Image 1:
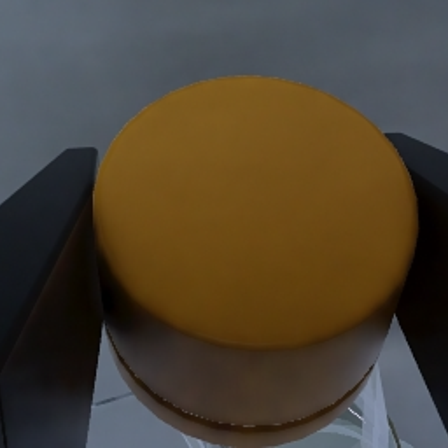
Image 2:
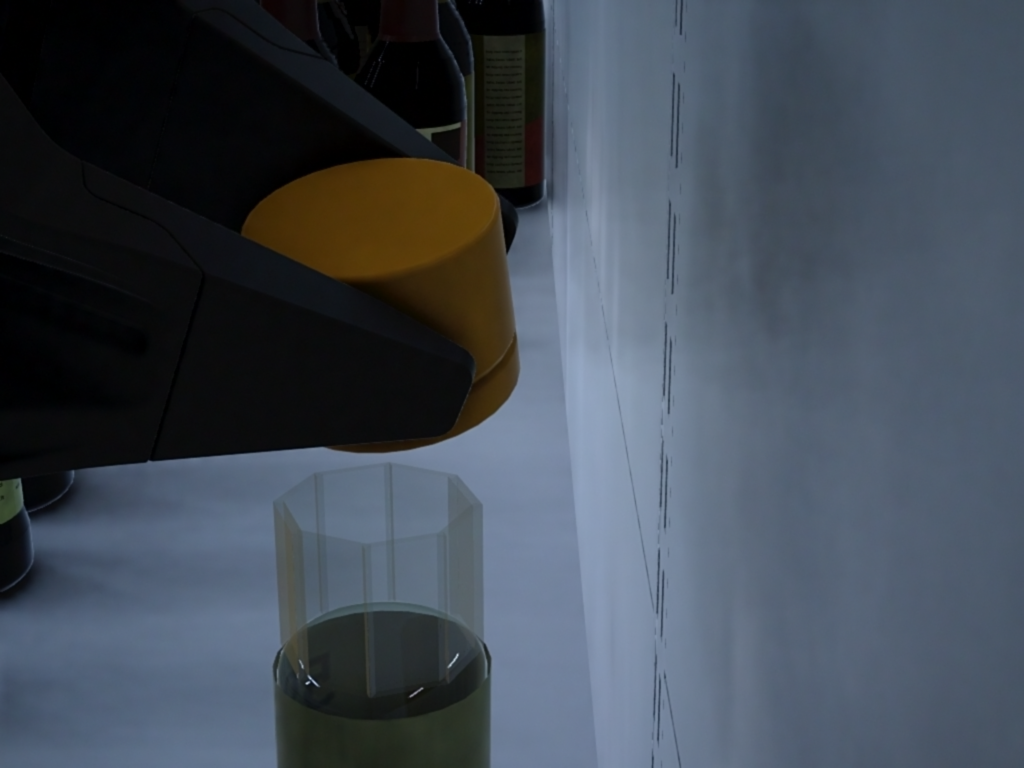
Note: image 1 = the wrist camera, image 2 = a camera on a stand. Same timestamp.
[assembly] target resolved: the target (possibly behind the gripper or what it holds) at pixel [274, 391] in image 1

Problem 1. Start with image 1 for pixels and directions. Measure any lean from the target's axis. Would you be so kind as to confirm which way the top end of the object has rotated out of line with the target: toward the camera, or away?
Toward
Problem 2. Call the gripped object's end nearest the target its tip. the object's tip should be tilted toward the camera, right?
yes
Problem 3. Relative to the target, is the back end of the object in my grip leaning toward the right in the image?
Yes
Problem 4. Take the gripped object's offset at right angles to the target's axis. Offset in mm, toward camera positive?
-3.0 mm
